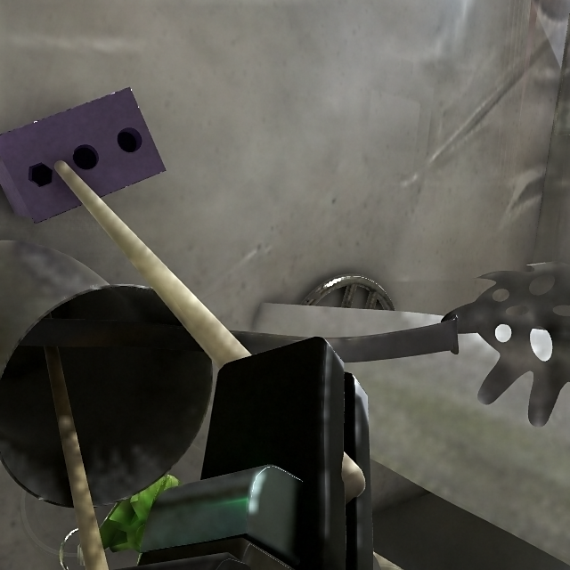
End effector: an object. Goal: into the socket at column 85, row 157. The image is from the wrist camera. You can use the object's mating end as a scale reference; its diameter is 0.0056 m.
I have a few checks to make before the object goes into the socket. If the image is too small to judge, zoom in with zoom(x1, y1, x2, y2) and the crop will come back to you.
zoom(20, 110, 140, 230)
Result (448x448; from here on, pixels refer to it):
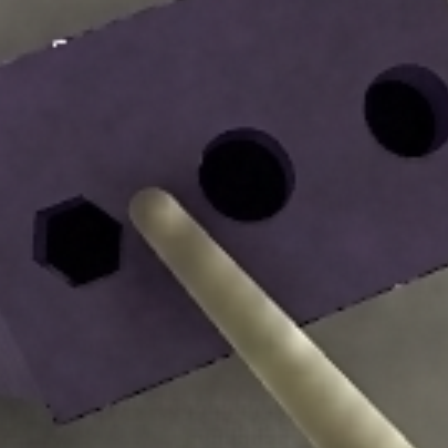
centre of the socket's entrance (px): x=246, y=175
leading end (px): x=150, y=208
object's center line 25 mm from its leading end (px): x=194, y=258
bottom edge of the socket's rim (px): x=249, y=222
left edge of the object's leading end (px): x=126, y=209
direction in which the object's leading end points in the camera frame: [-0.49, -0.37, 0.79]
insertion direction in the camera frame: [-0.34, -0.16, 0.93]
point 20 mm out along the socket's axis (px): x=251, y=167
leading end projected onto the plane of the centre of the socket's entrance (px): x=150, y=208

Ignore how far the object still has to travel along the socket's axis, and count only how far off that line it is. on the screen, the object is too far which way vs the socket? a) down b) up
a

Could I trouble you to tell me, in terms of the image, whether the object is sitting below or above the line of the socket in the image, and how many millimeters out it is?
Below, 4 mm

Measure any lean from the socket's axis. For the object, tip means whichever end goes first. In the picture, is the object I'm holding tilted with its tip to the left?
Yes

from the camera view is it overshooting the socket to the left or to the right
to the left

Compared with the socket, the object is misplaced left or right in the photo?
Left

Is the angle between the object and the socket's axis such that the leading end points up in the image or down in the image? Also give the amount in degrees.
13.6° up

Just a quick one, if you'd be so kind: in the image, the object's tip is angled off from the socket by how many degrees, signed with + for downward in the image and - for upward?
-13.6°
